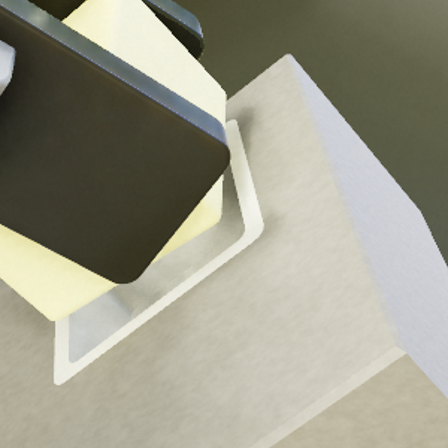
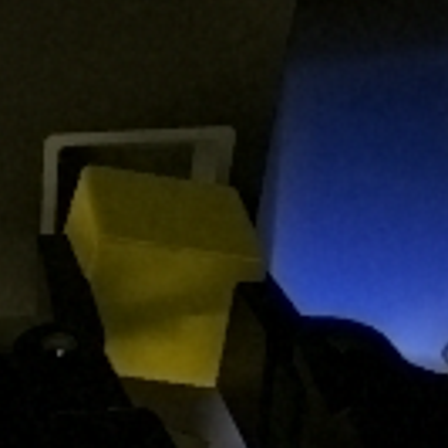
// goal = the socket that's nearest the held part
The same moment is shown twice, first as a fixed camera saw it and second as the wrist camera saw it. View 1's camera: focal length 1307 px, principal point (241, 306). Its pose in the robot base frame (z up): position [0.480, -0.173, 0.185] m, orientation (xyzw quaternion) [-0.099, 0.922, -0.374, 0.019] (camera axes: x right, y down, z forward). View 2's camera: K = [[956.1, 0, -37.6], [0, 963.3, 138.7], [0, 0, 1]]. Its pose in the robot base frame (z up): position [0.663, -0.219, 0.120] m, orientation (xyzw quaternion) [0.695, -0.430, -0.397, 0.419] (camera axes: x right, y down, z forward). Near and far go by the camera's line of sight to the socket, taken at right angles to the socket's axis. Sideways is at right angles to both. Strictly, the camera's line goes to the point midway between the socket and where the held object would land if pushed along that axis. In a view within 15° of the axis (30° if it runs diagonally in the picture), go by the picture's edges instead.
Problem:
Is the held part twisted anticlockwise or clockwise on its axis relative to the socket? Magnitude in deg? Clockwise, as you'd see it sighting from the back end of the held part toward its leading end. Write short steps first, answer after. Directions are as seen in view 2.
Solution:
Across its leading end, its midline runs from (63, 224) to (213, 247)
Matched to the socket, that would run from (61, 237) to (217, 234)
So it's rolled about 11° clockwise
So: clockwise, 11°
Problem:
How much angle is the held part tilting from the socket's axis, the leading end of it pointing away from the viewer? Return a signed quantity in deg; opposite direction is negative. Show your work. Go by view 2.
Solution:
If it were straight, the held part would be seen about 40° from end-on
It's seen about 38° from end-on
Its back end leans 40 - 38 = 2° toward the viewer, so its leading end points away from the viewer
So: 2
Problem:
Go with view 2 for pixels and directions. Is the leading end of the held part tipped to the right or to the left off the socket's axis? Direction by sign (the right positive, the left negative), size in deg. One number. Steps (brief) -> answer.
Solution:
Leading end at (139, 236)
20 mm back along its center line: (159, 311)
If it were straight, that would be at (166, 311)
The difference has a component of 6.2 px to the left
At about 6.24 px/mm, that's 6.2 / 6.24 = 1.0 mm
Its back end leans asin(1.0 / 20) = 3° that way, so its leading end points to the right
So: 3
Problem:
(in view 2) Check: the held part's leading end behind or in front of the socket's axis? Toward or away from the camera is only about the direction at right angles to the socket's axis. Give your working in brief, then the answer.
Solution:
View 2: leading end at (139, 236), socket at (133, 208)
View 1: leading end at (144, 207), socket at (149, 244)
Let g be the gap along the axis, d the offset away from view 2's camera, and s the offset to the right in view 2
s ≈ -0.8 mm
In view 2 it looks 5.0 mm out along the axis: 0.62 g + 0.79 d = 5.0
In view 1 it looks 3.9 mm out along the axis: 0.92 g + 0.02 d + 0.4 s = 3.9
Solving: g = 4.5 mm, d = 2.8 mm
So: behind
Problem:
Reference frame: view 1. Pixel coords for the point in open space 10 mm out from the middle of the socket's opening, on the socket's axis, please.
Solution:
(98, 192)
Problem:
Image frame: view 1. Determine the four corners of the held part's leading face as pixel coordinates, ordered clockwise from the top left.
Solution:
(77, 194), (230, 92), (225, 223), (53, 329)
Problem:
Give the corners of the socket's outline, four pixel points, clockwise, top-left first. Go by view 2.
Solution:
(58, 146), (221, 138), (202, 265), (52, 273)
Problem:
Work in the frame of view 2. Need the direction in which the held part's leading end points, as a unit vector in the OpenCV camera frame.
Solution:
[-0.01, -0.51, 0.86]
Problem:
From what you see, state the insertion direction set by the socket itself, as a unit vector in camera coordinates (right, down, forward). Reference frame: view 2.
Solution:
[-0.06, -0.52, 0.85]
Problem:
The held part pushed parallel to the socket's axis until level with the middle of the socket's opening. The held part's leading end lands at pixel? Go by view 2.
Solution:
(133, 221)
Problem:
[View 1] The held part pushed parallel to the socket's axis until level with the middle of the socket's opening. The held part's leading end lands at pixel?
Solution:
(167, 230)
